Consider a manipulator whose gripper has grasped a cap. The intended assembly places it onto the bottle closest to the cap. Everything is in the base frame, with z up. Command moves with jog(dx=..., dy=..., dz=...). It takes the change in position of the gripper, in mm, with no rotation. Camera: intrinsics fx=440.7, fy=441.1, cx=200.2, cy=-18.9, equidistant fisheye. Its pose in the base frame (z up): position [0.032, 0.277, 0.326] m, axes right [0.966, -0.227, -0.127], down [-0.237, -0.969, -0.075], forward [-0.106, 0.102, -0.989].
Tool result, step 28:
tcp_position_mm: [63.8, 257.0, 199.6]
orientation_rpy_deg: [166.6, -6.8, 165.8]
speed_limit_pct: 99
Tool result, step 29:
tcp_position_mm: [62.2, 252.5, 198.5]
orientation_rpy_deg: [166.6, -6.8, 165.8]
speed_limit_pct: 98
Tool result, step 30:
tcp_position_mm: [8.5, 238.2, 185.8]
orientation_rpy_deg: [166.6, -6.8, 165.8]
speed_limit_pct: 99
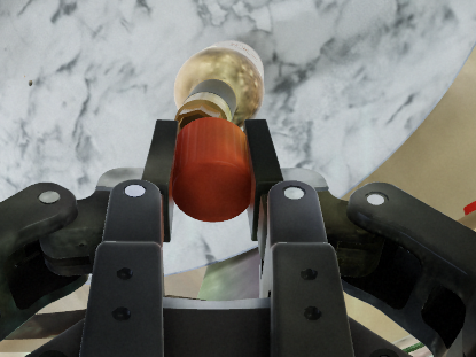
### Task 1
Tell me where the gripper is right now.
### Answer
[8.5, 238.2, 185.8]
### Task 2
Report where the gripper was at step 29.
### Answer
[62.2, 252.5, 198.5]
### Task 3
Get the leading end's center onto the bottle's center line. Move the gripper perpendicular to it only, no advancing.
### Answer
jog(dx=-7.0, dy=1.2, dz=0.0)
